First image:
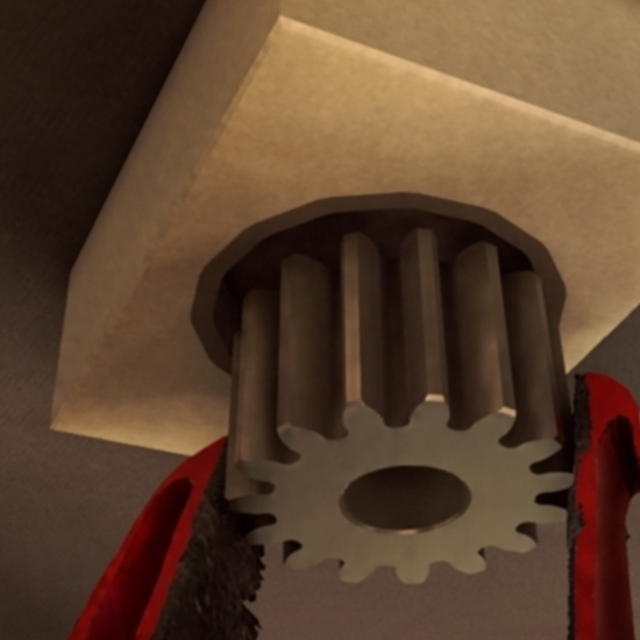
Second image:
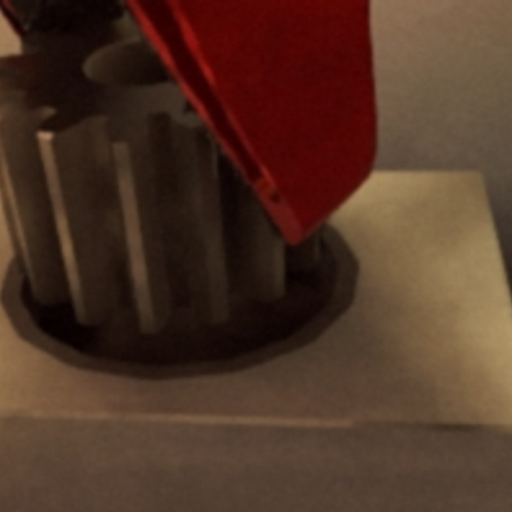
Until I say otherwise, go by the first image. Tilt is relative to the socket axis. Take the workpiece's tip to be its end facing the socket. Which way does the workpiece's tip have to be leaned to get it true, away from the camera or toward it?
Toward
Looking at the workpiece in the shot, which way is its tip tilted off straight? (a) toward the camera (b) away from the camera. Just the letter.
b
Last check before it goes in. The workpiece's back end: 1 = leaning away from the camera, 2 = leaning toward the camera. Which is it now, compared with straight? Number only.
2
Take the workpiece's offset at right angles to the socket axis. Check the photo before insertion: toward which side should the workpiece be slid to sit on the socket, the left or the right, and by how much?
The left, 2 mm
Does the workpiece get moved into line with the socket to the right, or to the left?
left
